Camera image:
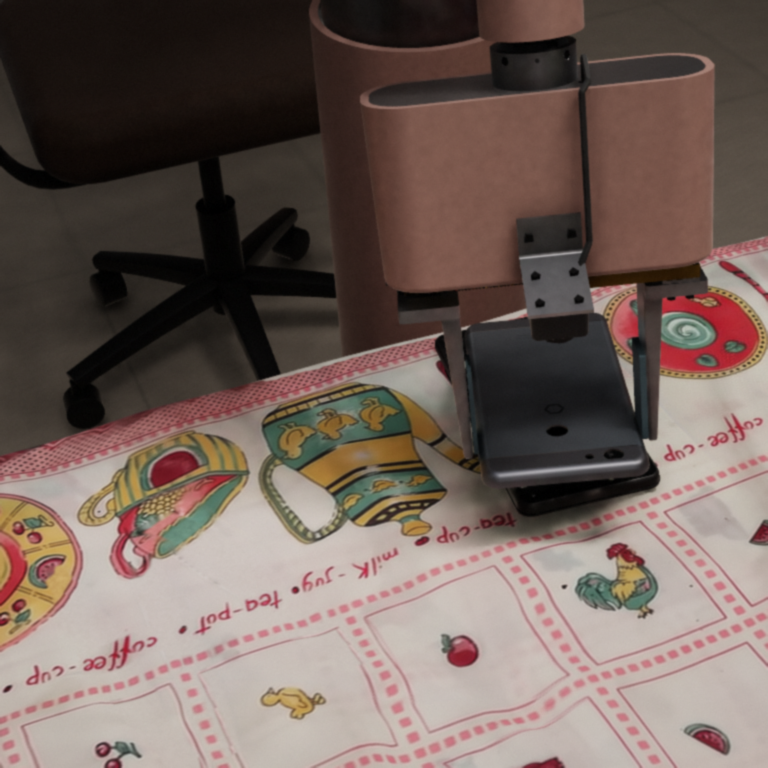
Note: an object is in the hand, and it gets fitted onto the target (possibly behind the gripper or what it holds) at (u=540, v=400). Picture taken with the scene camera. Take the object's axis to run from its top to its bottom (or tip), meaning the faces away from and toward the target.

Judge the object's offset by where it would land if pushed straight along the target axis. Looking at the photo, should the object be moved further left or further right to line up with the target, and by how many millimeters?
Further left, 5 mm
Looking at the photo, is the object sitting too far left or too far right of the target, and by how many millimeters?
Too far right, 5 mm
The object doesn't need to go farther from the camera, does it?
Yes, it does.
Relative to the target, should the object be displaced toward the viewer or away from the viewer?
Away from the viewer
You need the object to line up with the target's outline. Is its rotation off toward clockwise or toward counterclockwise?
It's off toward clockwise.
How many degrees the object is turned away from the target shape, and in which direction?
14° clockwise
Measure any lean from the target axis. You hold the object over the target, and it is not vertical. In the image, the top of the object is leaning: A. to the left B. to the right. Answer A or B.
A
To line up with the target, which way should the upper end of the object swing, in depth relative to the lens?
Toward the lens
